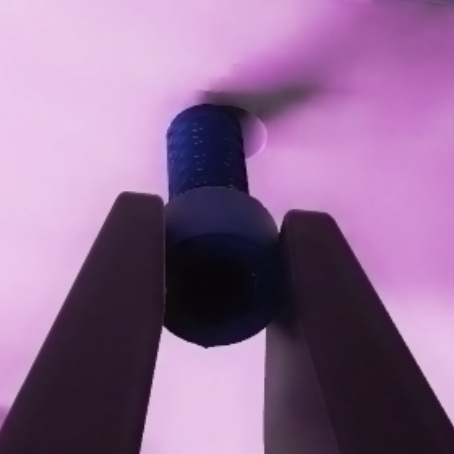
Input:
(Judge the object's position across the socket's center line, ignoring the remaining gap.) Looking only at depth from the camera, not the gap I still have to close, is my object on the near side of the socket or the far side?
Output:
It's on the near side.
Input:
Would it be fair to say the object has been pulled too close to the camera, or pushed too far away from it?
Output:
pulled
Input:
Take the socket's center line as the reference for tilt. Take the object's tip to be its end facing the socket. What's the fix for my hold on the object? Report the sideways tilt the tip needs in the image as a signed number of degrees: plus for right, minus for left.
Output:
3°
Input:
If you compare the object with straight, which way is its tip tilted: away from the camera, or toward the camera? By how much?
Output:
Away from the camera, 17 degrees
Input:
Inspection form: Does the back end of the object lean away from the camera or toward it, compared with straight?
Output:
The back end leans 17° toward the camera.
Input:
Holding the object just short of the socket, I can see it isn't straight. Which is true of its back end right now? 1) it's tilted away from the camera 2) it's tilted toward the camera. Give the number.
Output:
2
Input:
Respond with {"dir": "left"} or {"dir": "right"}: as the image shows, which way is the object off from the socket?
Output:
{"dir": "left"}
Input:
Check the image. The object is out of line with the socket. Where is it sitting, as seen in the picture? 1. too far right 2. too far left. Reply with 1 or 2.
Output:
2
